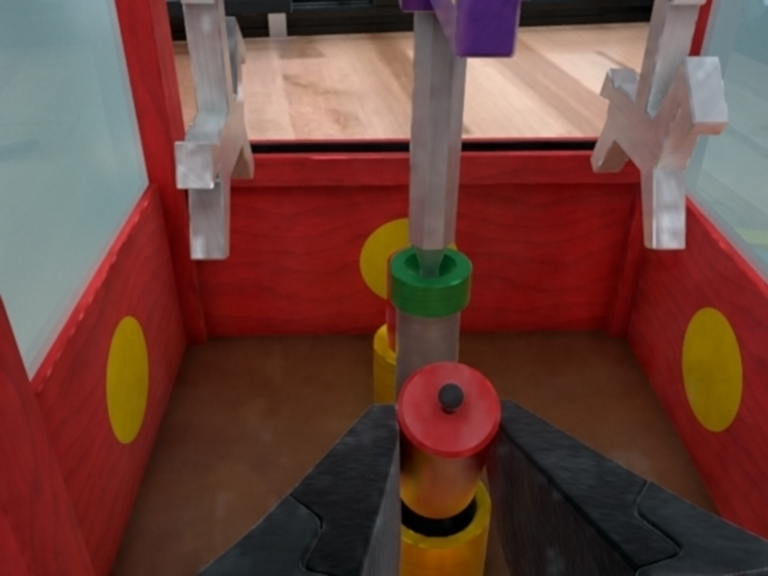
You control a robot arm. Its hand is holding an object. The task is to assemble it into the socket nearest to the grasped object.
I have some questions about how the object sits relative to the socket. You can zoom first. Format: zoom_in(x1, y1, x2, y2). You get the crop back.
zoom_in(230, 196, 610, 576)
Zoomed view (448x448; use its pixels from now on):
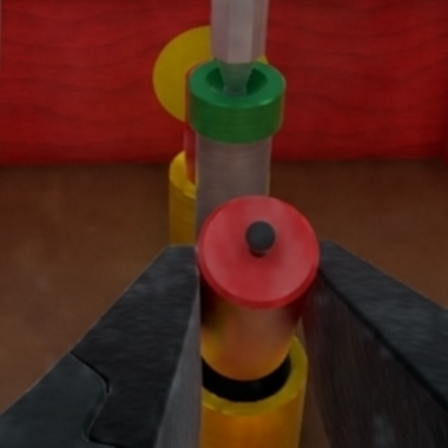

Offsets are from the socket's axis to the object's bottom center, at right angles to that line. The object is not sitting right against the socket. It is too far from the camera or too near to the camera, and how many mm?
Too near to the camera, by 0.6 mm.

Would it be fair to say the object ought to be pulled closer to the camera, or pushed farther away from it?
pushed

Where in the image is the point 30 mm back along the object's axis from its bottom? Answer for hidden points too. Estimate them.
(257, 254)

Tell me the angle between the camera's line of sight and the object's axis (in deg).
17°

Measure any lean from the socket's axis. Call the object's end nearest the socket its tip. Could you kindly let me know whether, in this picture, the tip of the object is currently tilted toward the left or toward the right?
The tip is tilted toward the left.

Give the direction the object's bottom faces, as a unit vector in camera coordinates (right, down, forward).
[0.01, 0.53, 0.85]

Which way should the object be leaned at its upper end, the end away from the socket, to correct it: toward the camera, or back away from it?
Back away from it

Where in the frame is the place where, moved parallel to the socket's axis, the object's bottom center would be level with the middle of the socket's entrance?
(241, 362)

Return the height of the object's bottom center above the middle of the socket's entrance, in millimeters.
6.4 mm

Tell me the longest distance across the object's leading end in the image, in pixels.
97 px

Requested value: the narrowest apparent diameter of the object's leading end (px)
92 px

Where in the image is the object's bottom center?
(242, 332)

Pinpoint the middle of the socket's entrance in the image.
(241, 359)
